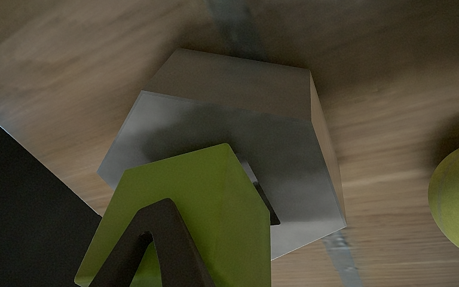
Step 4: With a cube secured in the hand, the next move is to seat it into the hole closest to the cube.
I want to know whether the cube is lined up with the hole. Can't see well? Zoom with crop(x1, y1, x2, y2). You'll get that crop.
crop(110, 17, 380, 287)
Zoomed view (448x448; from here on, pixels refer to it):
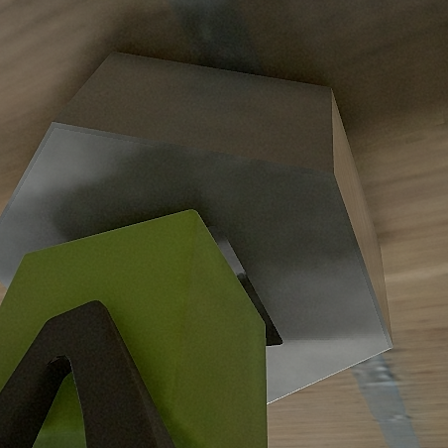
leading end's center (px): [150, 289]
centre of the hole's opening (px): [176, 302]
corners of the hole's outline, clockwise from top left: [62, 258], [219, 224], [284, 344], [145, 357]
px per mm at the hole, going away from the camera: 1.8
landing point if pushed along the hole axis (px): [157, 271]
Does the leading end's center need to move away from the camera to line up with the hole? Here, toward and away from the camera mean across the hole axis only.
yes
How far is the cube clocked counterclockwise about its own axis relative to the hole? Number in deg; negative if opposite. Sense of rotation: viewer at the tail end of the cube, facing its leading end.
-1
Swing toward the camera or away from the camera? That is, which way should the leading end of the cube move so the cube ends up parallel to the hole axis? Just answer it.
away
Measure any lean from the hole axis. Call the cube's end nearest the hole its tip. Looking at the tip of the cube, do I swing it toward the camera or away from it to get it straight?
Away
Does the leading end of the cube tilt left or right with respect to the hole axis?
left
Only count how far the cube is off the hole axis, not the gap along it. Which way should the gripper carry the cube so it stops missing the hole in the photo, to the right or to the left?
It should carry it to the right.
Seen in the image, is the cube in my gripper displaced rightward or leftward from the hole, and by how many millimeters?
Leftward, 9.1 mm
